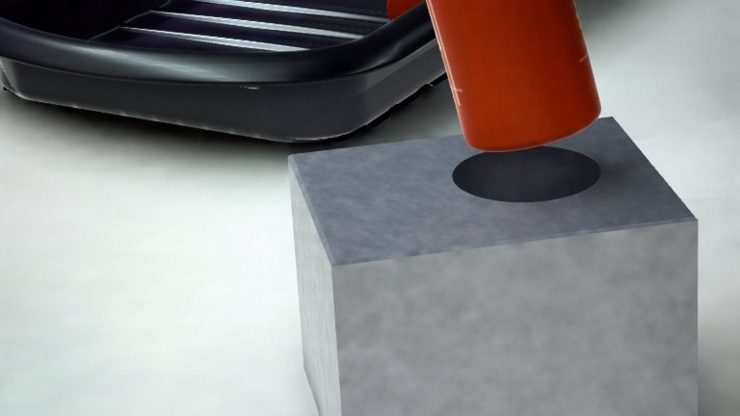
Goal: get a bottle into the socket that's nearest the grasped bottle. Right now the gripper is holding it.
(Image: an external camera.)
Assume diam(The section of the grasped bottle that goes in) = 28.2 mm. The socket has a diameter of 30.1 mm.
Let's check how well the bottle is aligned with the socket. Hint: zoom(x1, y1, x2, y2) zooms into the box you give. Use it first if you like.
zoom(370, 0, 710, 340)
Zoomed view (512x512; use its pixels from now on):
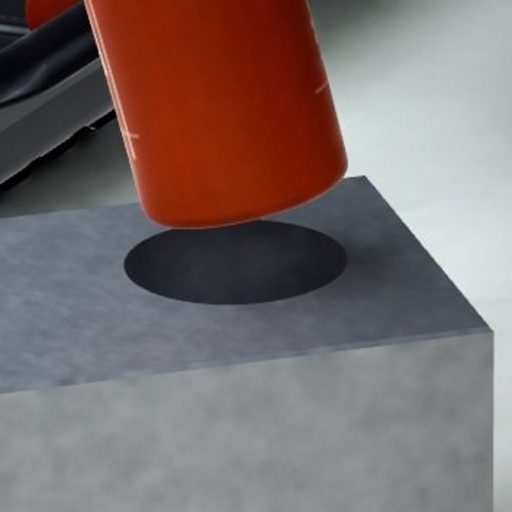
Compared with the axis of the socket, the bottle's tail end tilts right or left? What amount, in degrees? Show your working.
Leading end at (250, 198)
20 mm back along its center line: (212, 57)
If it were straight, that would be at (246, 56)
The difference has a component of 33.7 px left
At about 7.63 px/mm, that's 33.7 / 7.63 = 4.4 mm
Its tail end leans asin(4.4 / 20) = 13° that way, so its leading end points right
So: Left, 13 degrees
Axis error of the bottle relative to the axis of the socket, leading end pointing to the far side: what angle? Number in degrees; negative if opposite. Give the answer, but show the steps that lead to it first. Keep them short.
If it were straight, the bottle would be seen about 69° from end-on
It's seen about 75° from end-on
Its tail end leans 75 - 69 = 6° to the far side, so its leading end points to the near side
So: -6
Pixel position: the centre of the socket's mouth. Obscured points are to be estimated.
(235, 260)
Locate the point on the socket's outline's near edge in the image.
(236, 304)
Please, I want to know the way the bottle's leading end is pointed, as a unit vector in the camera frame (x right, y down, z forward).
[0.27, 0.92, 0.28]
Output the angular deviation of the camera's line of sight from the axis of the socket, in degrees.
68 degrees
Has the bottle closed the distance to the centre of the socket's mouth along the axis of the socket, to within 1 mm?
No
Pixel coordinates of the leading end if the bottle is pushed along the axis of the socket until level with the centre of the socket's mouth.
(252, 262)
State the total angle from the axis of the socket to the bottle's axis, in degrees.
14 degrees
